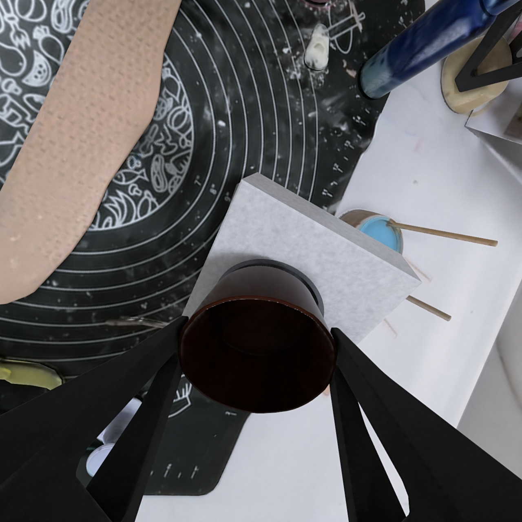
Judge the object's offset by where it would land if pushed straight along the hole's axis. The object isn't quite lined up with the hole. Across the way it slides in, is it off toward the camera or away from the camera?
toward
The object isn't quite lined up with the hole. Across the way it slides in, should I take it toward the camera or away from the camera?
away
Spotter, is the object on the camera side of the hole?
Yes
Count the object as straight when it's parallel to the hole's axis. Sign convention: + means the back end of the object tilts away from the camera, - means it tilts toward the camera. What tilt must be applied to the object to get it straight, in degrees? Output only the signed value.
+2.2
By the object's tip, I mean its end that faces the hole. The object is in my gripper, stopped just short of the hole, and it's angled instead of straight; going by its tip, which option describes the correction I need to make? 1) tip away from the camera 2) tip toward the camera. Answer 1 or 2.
2
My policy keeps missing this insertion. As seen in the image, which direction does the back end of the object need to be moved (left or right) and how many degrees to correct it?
Left, 7.8 degrees
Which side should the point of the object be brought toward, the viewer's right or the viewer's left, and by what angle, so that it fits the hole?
The viewer's right, 7.8°
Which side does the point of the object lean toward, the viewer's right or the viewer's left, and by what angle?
The viewer's left, 7.8°
